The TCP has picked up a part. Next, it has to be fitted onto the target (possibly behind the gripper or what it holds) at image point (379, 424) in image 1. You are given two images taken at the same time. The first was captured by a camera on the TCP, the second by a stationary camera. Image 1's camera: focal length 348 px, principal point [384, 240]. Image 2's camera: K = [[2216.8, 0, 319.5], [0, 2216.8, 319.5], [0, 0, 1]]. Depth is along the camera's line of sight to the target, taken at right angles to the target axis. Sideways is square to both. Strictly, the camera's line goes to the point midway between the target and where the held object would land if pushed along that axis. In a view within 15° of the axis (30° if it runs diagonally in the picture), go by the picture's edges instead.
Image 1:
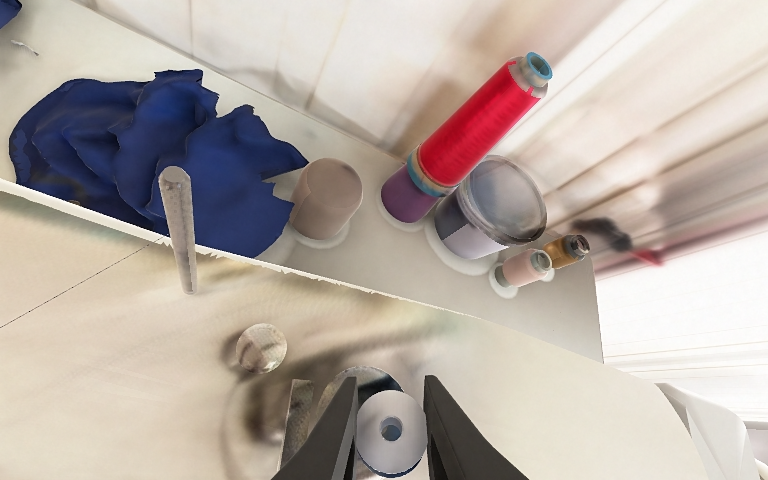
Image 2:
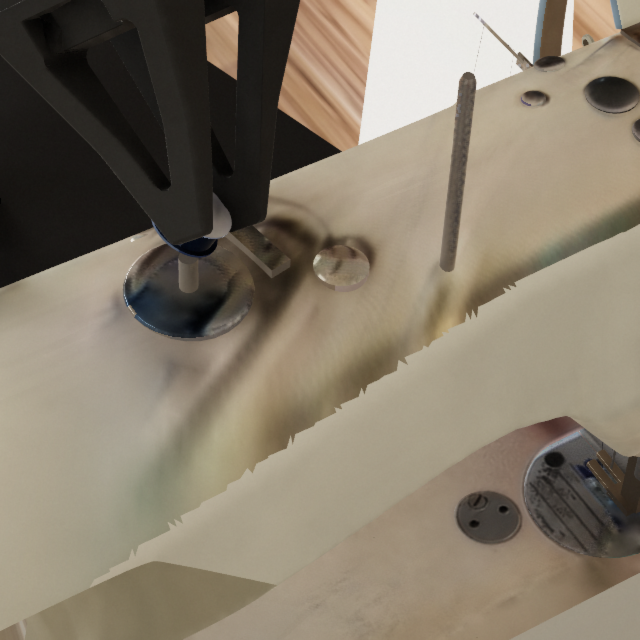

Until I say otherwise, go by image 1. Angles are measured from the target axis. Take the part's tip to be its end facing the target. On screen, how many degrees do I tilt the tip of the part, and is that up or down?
12°, up

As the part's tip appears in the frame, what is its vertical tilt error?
Tip tilted down

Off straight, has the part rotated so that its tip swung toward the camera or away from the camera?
Away from the camera

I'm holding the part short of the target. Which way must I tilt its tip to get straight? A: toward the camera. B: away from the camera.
A

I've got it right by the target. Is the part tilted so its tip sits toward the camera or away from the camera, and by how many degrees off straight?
Tip away from the camera, 28°

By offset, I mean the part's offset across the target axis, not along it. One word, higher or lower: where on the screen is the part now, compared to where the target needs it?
lower

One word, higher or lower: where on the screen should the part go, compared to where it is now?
higher

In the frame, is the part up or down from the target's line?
It's down from the line in the frame.
